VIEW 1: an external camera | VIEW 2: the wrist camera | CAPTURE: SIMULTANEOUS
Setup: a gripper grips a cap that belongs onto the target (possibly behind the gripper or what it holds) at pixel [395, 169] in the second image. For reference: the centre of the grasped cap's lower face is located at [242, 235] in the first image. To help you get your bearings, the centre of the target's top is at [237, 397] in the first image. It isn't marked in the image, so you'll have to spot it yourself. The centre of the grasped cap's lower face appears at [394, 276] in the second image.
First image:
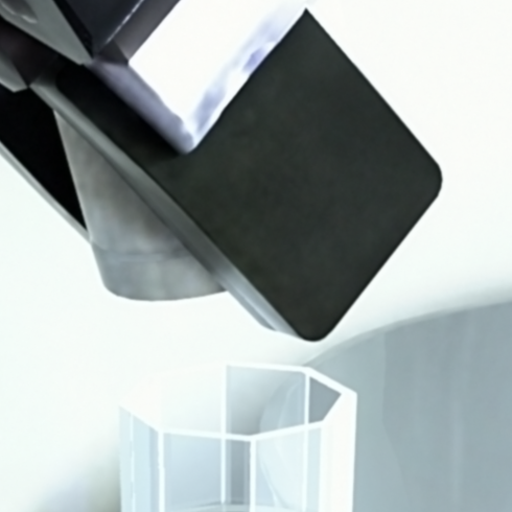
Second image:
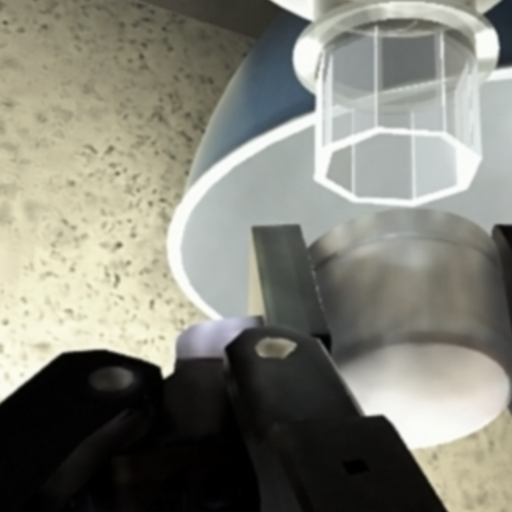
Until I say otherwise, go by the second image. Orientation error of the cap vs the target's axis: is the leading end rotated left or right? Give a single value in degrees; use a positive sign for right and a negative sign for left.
-6
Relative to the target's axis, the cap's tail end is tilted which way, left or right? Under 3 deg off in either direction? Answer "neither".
Right
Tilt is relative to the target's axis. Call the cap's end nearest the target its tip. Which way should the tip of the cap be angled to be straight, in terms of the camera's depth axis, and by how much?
Toward the camera, 16°
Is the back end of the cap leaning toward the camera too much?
Yes
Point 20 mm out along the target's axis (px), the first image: [240, 217]
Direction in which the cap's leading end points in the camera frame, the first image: [0.32, 0.80, 0.51]
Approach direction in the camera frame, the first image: [0.03, 0.88, 0.47]
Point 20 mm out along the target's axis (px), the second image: [397, 287]
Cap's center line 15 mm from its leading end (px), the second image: [407, 358]
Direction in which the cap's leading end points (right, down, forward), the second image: [-0.05, -0.78, 0.62]
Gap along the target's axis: 18.2 mm
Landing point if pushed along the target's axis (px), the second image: [393, 169]
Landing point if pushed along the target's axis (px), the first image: [240, 398]
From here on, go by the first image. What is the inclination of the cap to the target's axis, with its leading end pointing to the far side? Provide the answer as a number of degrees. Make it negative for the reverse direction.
6
